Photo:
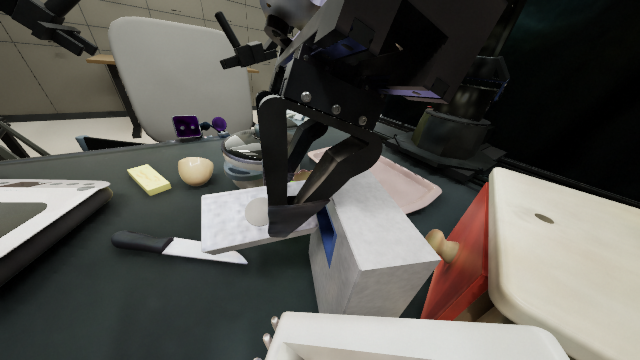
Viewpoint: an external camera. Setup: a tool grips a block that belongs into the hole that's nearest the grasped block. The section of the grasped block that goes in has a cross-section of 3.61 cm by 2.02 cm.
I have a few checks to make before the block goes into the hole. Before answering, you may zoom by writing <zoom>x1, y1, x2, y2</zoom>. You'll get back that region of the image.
<zoom>190, 130, 380, 320</zoom>
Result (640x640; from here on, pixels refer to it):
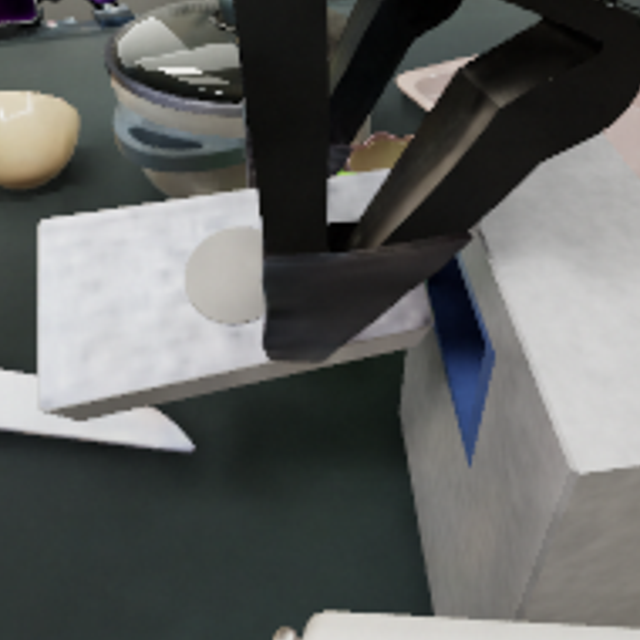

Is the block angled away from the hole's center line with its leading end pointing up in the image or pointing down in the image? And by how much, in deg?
Up, 7°

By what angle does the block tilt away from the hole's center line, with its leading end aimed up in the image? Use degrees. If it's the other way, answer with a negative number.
7

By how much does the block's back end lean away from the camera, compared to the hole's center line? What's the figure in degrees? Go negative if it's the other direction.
-1

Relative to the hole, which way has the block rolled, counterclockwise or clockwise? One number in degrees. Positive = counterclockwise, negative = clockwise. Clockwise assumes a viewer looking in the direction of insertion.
-31

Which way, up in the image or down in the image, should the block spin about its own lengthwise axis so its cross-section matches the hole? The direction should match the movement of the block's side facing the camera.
Up

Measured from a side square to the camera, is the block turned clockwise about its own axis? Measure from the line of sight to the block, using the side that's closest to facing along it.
No

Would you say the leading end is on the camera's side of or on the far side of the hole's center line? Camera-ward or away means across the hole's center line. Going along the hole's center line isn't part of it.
Far side

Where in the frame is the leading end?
(408, 257)

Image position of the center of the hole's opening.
(450, 309)

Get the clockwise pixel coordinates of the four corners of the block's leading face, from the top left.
(396, 166), (435, 326), (420, 345), (387, 201)

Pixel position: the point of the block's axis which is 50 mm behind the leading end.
(173, 301)

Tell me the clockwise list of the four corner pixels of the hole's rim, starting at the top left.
(437, 199), (485, 345), (465, 438), (426, 285)

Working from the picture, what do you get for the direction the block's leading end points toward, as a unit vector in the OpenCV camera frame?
[0.95, -0.14, 0.27]

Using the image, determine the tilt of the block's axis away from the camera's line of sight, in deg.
79°

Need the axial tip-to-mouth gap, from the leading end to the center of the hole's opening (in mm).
6 mm

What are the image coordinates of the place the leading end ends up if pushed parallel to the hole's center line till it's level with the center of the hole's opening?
(435, 255)

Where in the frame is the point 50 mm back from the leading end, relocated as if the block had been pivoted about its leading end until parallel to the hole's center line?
(172, 269)

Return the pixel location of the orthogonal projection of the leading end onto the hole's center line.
(421, 311)
